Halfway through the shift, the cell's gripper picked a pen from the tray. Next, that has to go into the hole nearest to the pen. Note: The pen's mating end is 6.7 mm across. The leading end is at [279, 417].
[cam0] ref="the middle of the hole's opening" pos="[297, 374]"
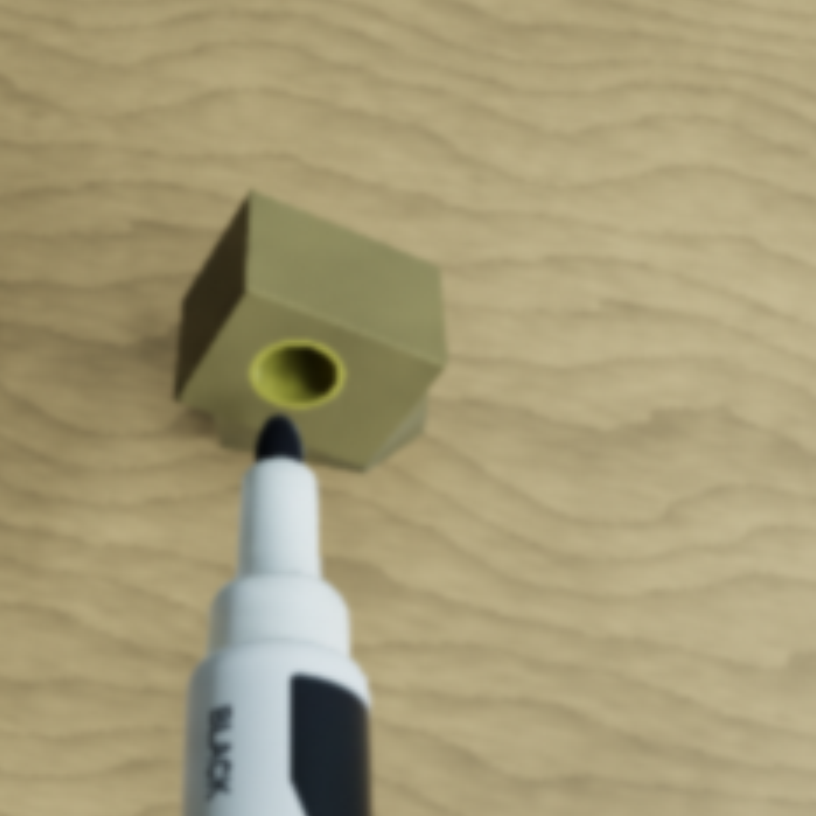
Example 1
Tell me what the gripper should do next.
Tilt the pen's rear end 5° toward the viewer, pivoting on its leading end. Shift the pen 2 mm to the right. Then slide it straight in.
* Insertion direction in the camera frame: [-0.02, -0.81, 0.59]
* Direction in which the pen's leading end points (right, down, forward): [-0.02, -0.85, 0.53]
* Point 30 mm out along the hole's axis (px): [294, 635]
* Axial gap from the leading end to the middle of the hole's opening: 6 mm
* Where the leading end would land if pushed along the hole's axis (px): [280, 372]
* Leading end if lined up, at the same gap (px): [296, 420]
